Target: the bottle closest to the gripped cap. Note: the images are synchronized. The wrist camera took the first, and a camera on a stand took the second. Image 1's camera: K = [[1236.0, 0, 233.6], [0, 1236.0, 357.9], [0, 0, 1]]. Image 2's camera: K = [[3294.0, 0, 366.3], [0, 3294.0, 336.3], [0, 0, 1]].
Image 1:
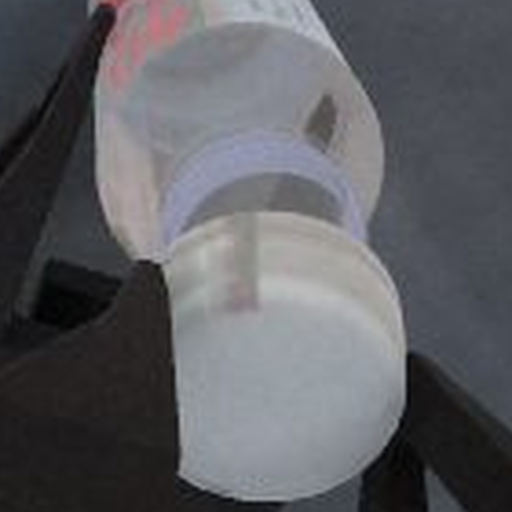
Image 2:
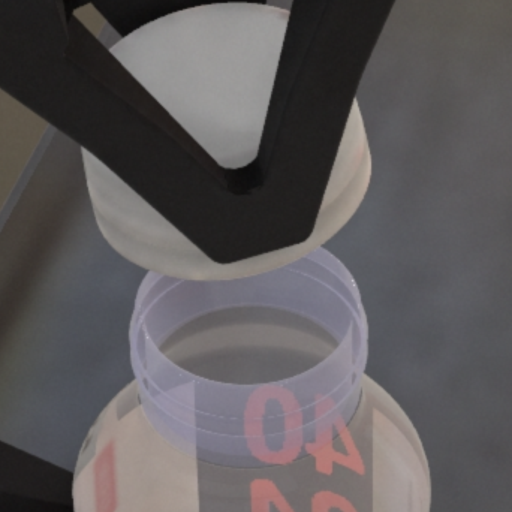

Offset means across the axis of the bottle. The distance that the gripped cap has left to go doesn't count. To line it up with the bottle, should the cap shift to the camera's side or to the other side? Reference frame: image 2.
the camera's side
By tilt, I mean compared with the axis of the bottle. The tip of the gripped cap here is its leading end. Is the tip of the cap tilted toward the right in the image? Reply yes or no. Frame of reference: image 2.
yes
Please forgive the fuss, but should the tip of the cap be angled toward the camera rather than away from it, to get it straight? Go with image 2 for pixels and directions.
No
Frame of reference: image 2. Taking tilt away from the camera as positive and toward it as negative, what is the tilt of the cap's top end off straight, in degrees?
+2°
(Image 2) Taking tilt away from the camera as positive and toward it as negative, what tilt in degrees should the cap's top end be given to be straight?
-2°
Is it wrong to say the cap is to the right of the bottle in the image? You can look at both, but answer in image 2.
Yes
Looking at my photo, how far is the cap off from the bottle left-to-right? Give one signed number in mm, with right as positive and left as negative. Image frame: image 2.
-1.7 mm
